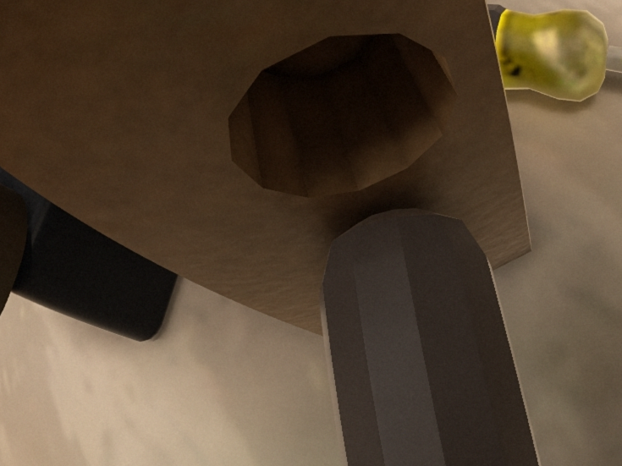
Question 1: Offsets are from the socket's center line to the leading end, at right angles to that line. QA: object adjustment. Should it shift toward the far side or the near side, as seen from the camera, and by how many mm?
Near side, 22.9 mm
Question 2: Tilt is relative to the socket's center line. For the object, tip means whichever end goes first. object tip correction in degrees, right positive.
-9
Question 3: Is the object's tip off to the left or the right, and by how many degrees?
The right, 9°
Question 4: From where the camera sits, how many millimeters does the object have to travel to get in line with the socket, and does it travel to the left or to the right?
1.3 mm, to the left
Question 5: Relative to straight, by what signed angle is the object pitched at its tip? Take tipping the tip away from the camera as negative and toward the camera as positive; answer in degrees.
+4°
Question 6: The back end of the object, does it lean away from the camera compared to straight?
Yes
